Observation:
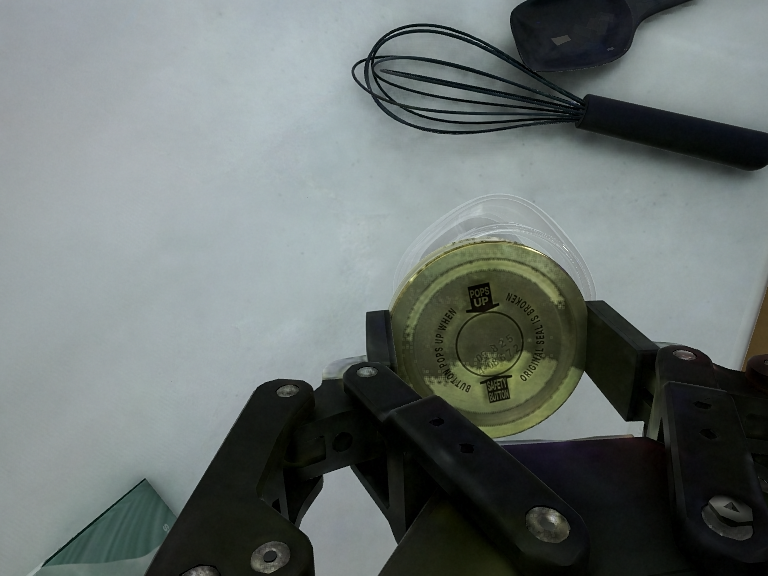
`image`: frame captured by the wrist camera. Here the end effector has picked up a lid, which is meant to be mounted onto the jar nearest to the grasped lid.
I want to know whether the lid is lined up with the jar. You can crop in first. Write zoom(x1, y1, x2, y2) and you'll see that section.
zoom(330, 100, 690, 460)
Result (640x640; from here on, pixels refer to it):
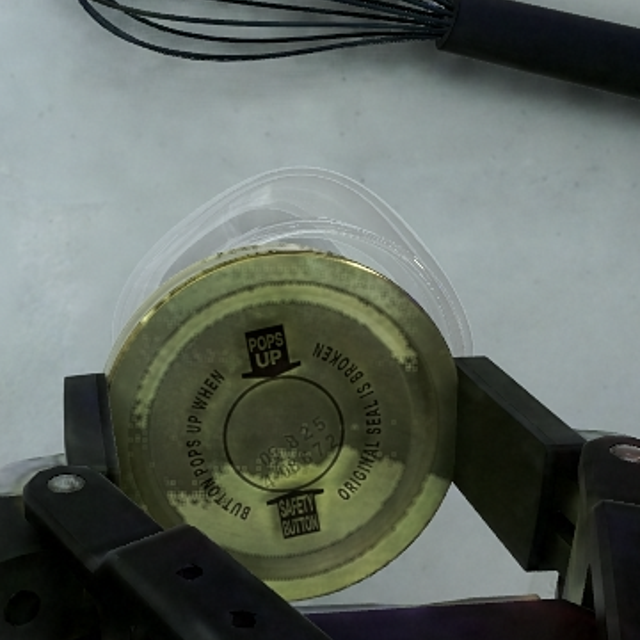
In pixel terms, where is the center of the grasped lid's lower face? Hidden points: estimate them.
[269, 417]
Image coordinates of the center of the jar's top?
[316, 370]
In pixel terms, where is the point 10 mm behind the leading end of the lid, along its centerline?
[281, 433]
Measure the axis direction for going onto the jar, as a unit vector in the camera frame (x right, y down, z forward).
[0.09, -0.10, 0.99]
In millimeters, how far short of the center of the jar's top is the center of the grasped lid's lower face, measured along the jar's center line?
Hard to tell when looking along the axis: probably 13 to 32 mm. A side view would settle it.
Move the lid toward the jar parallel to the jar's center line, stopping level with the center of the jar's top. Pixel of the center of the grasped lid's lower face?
[261, 403]
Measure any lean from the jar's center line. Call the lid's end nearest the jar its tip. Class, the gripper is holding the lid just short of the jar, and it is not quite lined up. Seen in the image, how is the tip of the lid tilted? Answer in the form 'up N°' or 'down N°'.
up 6°
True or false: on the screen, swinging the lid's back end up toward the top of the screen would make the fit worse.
False
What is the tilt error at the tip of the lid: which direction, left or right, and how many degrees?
Left, 7°
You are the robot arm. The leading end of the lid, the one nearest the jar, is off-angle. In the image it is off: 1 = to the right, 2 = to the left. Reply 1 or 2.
2
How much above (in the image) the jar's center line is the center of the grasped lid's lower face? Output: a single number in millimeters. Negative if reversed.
-7
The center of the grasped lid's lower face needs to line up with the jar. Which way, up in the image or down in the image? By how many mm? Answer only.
Up, 7 mm
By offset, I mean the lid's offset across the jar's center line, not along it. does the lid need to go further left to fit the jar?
no
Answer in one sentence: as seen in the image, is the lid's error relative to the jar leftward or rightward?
Its error is leftward.
